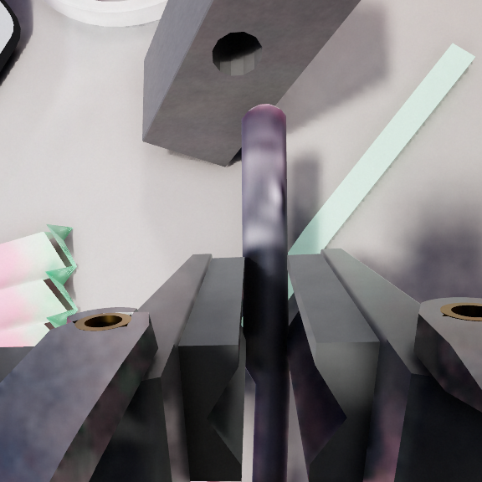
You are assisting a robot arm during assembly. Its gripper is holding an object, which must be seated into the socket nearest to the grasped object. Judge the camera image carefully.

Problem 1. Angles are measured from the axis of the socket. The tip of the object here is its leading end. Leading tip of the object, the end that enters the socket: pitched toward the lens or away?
Toward the lens

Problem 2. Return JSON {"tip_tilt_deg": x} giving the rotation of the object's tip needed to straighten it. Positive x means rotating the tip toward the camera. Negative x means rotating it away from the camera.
{"tip_tilt_deg": -6}

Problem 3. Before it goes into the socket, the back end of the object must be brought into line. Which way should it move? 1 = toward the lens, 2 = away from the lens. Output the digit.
1

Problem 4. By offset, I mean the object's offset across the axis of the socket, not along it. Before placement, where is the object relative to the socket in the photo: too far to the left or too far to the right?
It's too far to the right.
